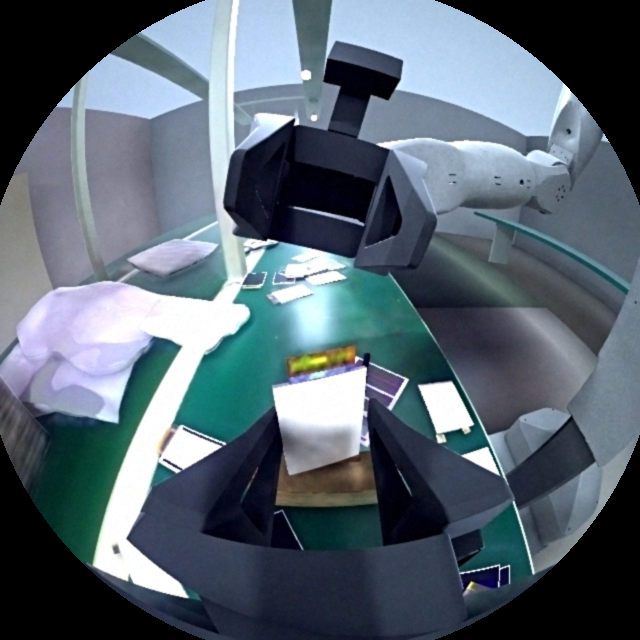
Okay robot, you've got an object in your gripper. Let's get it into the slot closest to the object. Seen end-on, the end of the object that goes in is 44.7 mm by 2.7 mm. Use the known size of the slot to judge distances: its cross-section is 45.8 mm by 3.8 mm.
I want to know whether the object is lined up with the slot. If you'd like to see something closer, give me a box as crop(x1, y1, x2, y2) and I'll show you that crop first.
crop(220, 340, 400, 520)
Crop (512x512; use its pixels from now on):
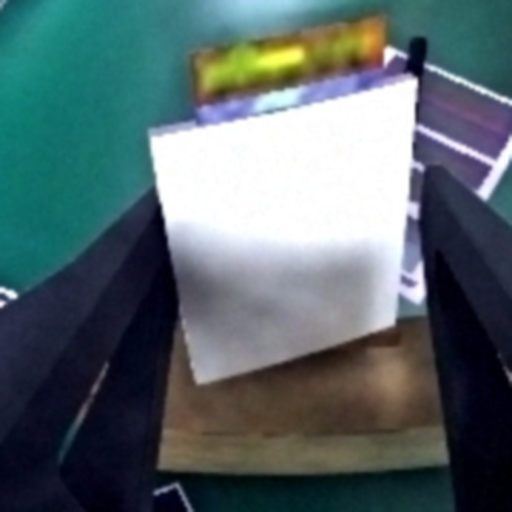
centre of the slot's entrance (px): [302, 343]
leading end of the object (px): [297, 352]
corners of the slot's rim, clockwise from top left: [200, 335], [402, 331], [404, 346], [199, 349]
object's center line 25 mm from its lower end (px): [296, 275]
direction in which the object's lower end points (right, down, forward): [0.02, 0.95, 0.31]
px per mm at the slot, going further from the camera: 3.9
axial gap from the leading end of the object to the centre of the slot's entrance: 8.2 mm
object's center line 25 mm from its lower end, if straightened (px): [297, 304]
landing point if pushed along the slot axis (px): [297, 365]
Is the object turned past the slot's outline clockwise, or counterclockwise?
counterclockwise
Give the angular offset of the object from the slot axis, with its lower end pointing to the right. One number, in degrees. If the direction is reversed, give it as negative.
1
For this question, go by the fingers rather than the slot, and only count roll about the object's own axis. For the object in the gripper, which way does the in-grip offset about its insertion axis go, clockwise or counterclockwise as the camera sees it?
counterclockwise
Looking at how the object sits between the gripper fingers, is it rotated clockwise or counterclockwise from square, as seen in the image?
Counterclockwise
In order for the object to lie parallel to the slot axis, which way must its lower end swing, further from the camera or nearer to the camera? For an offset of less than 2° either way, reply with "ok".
further
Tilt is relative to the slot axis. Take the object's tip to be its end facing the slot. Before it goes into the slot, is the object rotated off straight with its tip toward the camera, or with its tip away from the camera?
It's rotated with its tip toward the camera.
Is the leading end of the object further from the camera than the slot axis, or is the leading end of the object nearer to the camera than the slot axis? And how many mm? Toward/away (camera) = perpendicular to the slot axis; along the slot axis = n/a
5.6 mm nearer
